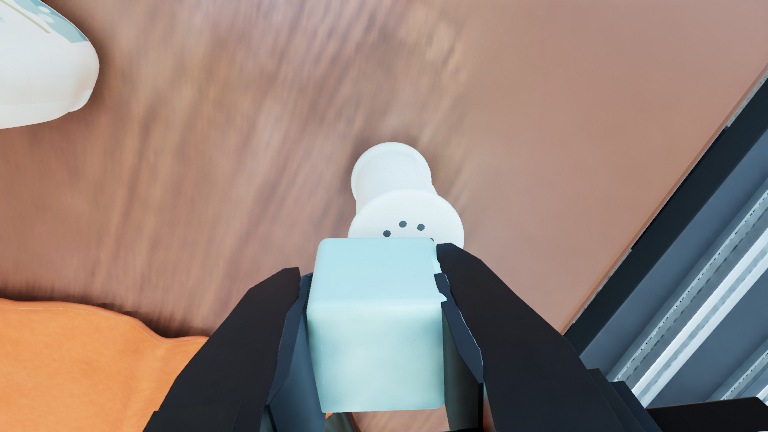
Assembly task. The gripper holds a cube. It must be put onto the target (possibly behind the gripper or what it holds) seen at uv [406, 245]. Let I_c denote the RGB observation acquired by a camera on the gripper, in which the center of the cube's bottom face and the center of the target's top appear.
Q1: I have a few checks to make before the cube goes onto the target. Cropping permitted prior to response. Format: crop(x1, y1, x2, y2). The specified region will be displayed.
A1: crop(250, 162, 520, 432)
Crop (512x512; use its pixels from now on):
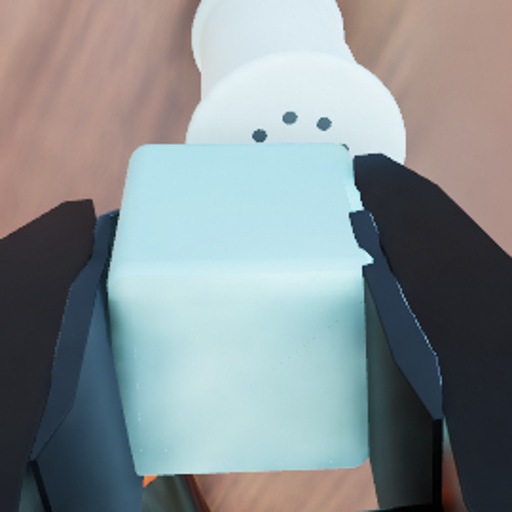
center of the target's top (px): (296, 158)
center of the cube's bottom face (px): (239, 228)
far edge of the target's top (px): (309, 250)
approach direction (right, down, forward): [-0.06, -0.41, 0.91]
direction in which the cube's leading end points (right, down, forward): [-0.06, -0.43, 0.90]
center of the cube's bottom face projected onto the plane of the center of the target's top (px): (235, 183)
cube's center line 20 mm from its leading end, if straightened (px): (248, 344)
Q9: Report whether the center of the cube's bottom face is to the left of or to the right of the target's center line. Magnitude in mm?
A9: left, 8.5 mm
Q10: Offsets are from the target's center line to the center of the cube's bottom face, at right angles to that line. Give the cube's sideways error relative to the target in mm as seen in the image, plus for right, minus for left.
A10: -8.5 mm
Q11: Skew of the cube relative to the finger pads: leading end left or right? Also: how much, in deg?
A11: 0°
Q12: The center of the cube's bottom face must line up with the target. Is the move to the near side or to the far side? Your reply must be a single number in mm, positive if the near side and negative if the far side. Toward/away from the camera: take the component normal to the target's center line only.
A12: 2.4
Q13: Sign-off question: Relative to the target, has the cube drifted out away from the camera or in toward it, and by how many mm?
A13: Out away from the camera, 2.4 mm
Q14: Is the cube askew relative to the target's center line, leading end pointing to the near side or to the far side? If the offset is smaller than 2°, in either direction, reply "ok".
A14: ok
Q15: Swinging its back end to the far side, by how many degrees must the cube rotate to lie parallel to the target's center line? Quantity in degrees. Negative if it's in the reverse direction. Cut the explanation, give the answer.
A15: -1
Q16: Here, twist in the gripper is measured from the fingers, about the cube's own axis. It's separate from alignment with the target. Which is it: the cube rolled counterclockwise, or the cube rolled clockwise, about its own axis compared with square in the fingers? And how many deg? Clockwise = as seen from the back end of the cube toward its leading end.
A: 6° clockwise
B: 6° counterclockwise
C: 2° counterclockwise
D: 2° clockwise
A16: A
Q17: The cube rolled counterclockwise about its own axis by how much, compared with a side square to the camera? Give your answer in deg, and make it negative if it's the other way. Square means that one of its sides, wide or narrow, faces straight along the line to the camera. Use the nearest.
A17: -4
